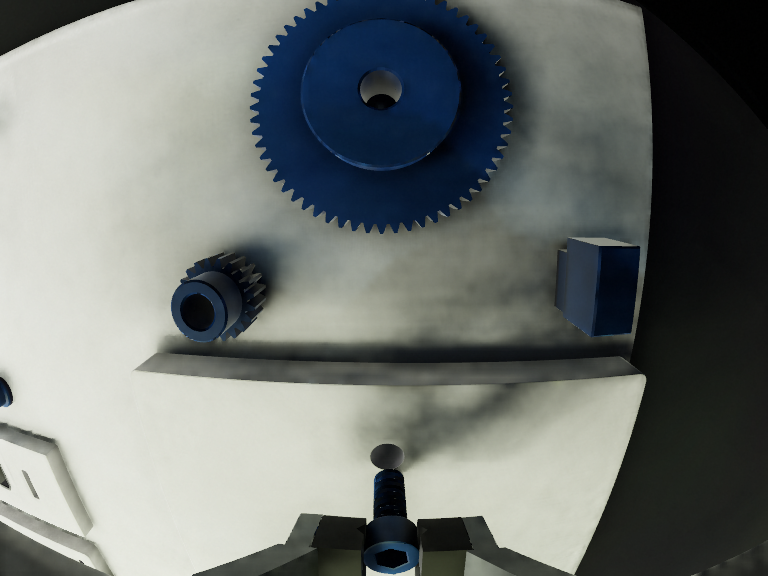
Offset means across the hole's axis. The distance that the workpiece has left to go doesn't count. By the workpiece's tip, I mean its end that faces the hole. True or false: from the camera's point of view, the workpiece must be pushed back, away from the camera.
False
